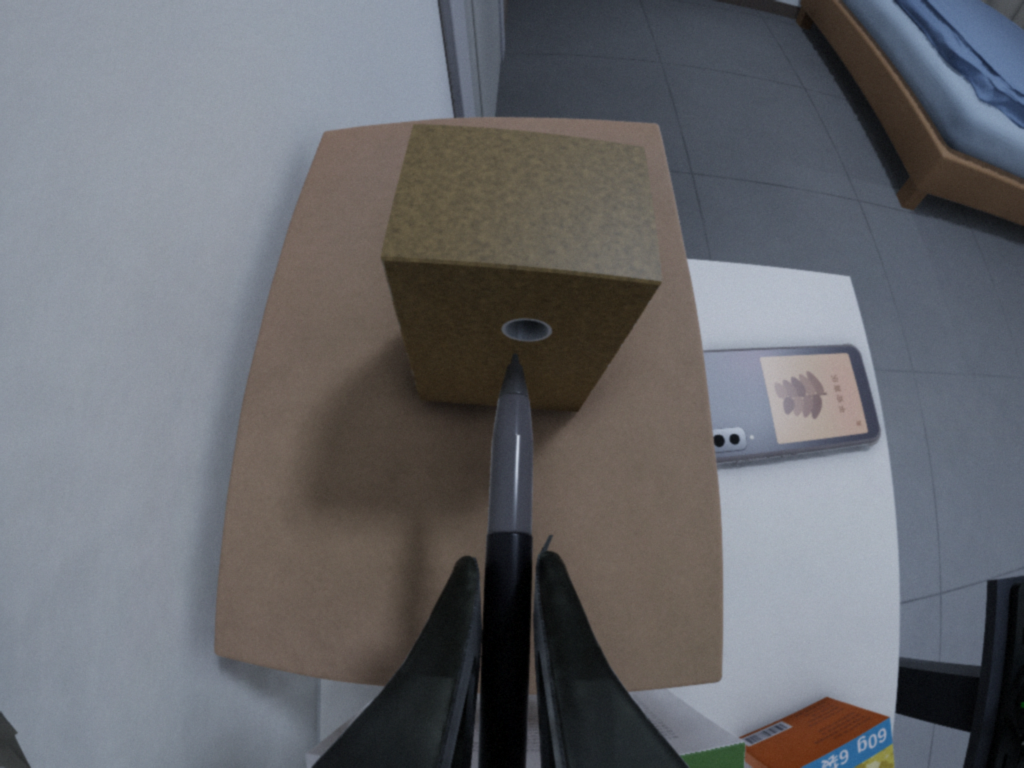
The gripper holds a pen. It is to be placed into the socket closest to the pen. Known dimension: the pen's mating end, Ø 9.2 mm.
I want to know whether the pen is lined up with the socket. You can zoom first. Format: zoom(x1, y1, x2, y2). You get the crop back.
zoom(400, 270, 630, 500)
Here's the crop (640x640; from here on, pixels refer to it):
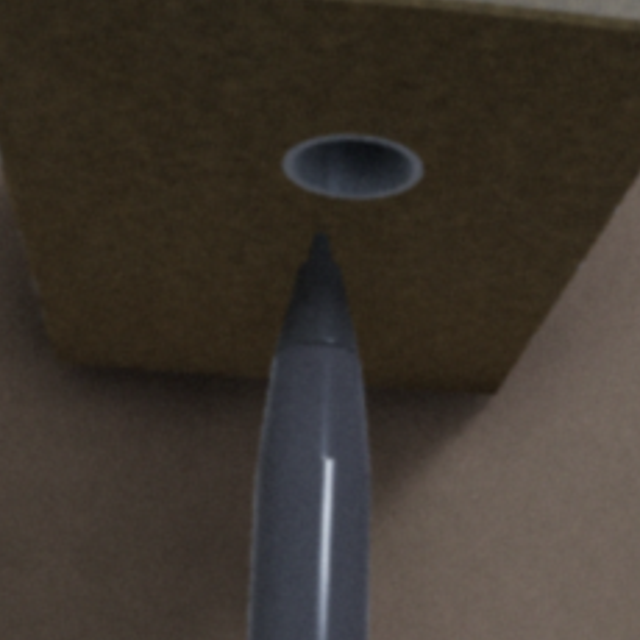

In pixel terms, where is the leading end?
(320, 231)

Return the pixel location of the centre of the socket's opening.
(352, 168)

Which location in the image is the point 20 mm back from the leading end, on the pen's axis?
(314, 452)

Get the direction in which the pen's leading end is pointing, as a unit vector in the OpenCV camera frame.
[0.03, -0.91, 0.42]

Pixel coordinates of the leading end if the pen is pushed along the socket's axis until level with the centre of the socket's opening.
(323, 187)

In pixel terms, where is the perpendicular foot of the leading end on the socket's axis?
(350, 213)

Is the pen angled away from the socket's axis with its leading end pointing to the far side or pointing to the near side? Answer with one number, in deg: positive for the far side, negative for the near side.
4

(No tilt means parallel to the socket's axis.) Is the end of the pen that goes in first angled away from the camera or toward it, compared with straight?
away

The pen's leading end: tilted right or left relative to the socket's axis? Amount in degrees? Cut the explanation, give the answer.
1° left

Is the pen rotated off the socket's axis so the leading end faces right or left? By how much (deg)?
1° left

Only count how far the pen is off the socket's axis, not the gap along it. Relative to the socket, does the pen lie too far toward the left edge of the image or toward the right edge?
It lies too far toward the left edge.

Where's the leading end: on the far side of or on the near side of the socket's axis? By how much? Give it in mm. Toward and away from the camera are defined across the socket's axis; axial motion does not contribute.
4 mm to the far side
